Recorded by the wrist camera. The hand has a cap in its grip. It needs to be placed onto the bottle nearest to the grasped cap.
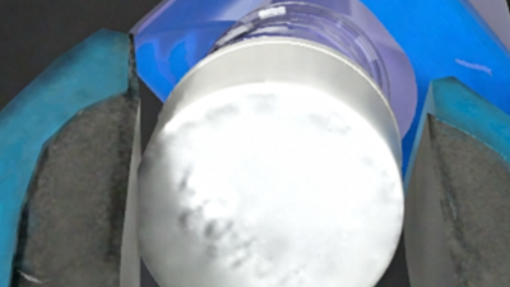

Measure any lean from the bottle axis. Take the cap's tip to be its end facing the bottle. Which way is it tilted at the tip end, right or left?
left
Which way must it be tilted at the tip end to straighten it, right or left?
right
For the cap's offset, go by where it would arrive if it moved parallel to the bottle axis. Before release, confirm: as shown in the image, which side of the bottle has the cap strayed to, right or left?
Right
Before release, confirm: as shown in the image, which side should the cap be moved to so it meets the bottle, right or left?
Left
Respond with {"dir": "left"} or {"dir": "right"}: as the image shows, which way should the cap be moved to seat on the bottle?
{"dir": "left"}
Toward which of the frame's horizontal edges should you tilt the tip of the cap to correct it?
Toward the bottom edge
